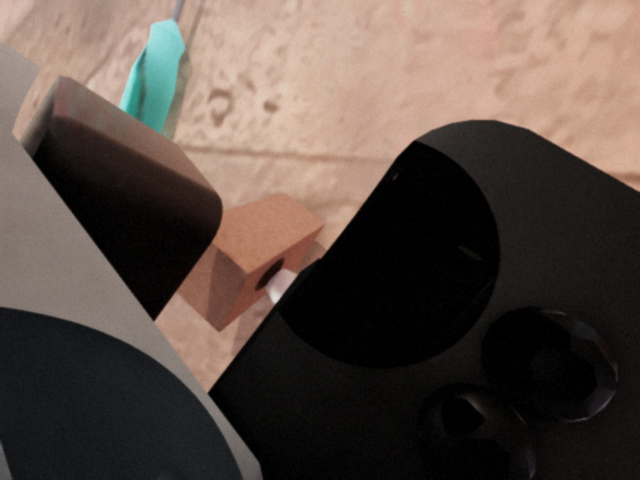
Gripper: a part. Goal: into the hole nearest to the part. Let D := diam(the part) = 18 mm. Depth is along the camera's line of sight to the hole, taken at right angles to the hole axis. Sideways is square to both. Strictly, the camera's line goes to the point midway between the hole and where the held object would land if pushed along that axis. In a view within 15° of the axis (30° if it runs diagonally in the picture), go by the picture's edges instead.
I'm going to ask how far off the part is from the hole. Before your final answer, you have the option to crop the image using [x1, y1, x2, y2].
[230, 220, 330, 320]
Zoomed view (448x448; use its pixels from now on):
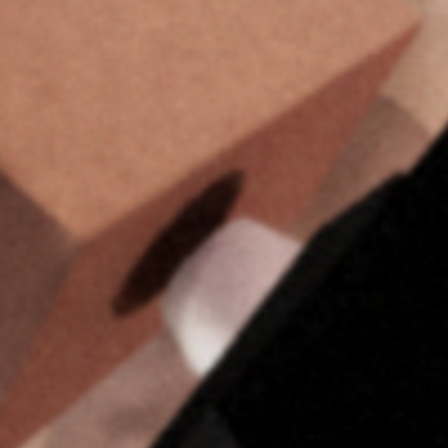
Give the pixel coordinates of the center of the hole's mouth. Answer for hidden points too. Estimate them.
(180, 244)
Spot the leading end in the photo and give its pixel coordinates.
(207, 266)
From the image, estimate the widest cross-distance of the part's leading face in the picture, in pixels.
135
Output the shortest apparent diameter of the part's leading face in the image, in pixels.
41
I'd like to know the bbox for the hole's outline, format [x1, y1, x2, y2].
[111, 169, 244, 319]
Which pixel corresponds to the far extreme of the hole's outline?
(195, 257)
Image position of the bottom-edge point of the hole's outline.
(113, 320)
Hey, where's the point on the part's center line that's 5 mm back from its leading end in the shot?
(239, 296)
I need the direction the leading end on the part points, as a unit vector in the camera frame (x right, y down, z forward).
[-0.75, -0.60, 0.28]
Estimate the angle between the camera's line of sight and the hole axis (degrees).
77
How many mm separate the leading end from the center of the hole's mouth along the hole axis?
4.0 mm
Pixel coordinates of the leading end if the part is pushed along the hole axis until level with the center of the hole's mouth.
(180, 244)
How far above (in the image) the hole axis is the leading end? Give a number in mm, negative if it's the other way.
0.0
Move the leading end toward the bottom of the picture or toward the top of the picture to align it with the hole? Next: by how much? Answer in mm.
0.0 mm
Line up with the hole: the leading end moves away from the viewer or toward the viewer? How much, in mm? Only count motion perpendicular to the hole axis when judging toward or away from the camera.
Unclear from this view: somewhere between 8.0 mm toward and 2.0 mm away. I'd look again from closer, or from another side.
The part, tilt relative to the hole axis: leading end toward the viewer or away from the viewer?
away
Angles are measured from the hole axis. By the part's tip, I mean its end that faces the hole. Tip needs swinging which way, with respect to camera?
Toward the camera.
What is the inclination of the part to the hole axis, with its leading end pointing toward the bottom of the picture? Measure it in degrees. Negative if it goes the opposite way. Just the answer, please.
-2
